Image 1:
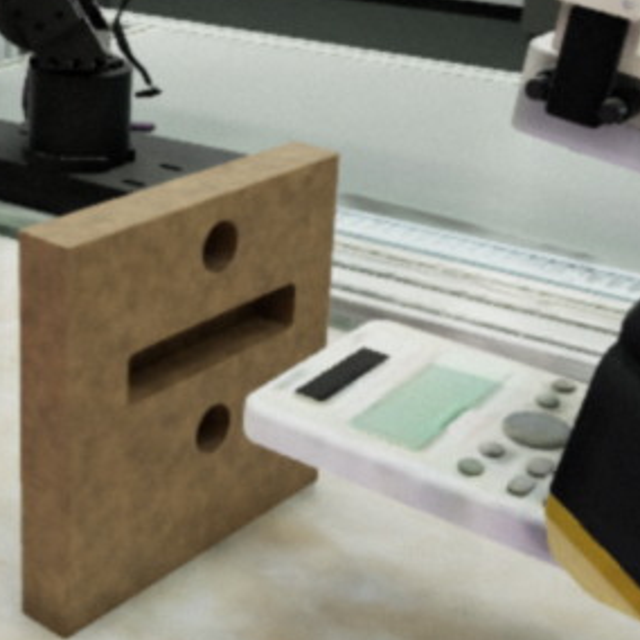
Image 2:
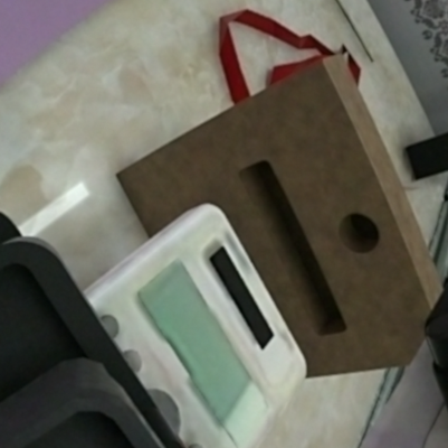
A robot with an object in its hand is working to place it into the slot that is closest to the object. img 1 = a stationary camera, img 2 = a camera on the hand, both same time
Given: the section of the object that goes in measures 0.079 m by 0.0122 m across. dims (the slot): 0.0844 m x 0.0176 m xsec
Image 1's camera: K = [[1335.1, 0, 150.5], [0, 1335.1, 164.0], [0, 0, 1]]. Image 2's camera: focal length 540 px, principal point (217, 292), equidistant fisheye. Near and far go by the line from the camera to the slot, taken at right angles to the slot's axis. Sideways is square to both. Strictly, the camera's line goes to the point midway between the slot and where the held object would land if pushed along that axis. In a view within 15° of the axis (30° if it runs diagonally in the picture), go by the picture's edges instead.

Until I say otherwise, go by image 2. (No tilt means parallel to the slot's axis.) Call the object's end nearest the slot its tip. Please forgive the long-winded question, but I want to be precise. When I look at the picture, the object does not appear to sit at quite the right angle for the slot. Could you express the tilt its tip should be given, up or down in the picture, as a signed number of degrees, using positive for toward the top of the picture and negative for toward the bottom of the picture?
-3°

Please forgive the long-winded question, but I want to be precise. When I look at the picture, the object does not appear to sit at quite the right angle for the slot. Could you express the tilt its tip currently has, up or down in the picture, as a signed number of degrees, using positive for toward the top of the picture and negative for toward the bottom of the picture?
+3°

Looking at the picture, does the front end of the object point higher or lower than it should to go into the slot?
higher

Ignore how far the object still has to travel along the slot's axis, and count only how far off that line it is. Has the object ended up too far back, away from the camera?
No

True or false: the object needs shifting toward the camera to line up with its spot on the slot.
False
